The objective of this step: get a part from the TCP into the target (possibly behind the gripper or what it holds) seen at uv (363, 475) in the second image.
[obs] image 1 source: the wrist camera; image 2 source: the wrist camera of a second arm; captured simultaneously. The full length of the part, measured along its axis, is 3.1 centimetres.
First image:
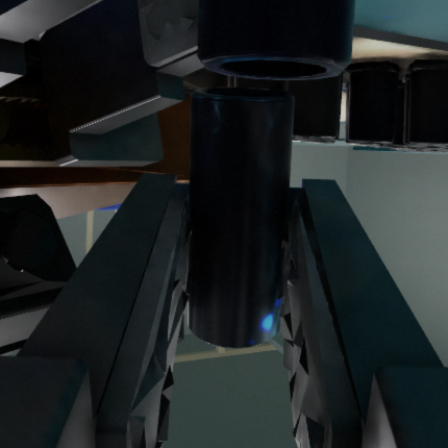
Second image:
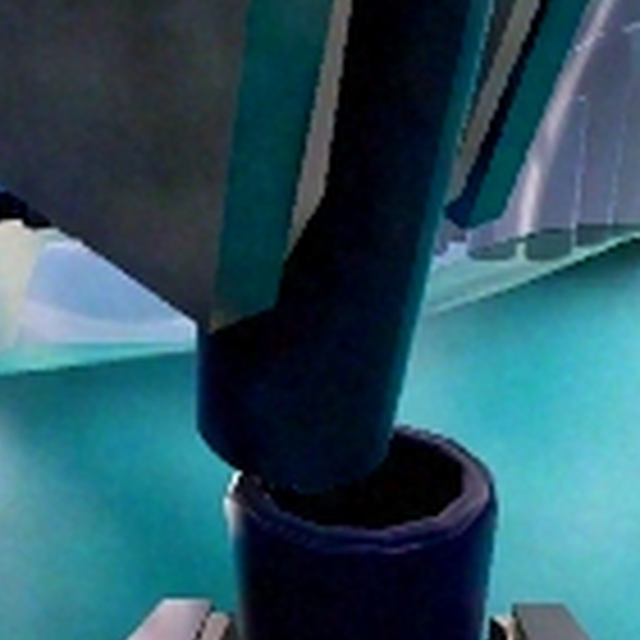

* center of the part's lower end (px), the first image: (243, 91)
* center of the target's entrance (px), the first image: (273, 69)
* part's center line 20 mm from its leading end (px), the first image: (237, 246)
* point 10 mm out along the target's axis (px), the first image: (269, 149)
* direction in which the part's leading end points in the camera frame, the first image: [0.04, -0.97, -0.23]
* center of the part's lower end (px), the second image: (292, 435)
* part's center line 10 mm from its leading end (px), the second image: (313, 266)
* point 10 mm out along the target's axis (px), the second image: (365, 314)
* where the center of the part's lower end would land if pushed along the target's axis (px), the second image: (295, 483)
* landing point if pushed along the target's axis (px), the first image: (244, 64)
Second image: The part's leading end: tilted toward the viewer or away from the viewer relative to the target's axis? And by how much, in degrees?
away, 7.5°
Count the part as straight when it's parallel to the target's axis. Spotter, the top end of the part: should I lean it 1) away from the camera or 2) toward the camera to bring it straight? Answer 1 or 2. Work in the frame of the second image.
1
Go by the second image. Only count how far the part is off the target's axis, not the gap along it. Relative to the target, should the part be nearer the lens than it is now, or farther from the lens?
Farther
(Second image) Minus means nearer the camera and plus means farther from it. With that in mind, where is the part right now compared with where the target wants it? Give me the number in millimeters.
-1 mm
